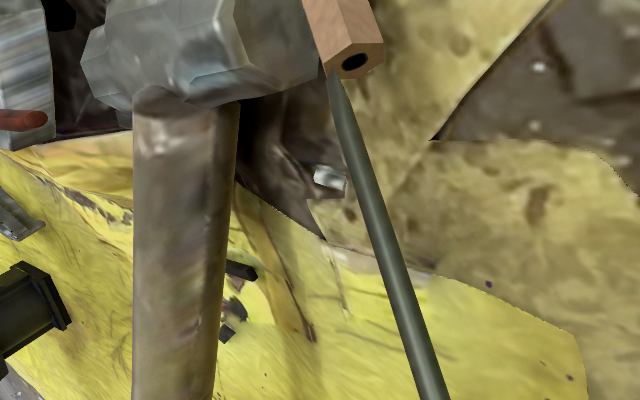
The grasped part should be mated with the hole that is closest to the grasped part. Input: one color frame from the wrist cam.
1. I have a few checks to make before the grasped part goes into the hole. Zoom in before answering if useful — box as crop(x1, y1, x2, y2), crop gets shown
crop(190, 0, 430, 240)
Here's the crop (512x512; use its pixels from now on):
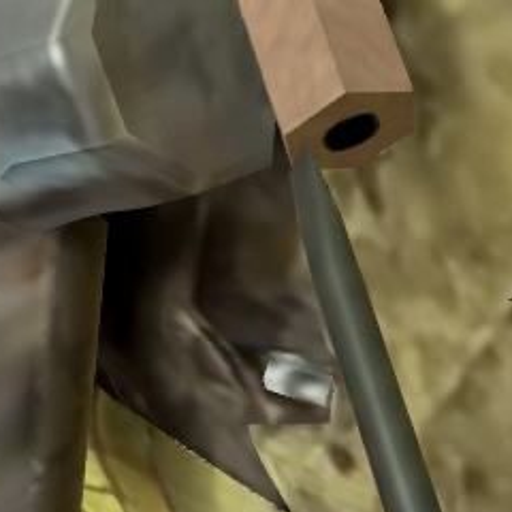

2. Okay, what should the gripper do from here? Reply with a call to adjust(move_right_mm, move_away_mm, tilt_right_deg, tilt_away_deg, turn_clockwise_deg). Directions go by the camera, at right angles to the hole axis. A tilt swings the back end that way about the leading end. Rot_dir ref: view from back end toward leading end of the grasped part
adjust(6.1, 9.5, 0, 8, 0)
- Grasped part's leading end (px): [299, 160]
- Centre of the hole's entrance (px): [351, 132]
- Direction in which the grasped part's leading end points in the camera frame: [-0.25, -0.88, 0.40]
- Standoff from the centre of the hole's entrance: 6.1 mm
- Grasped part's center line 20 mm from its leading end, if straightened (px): [359, 339]
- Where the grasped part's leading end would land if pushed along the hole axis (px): [282, 109]
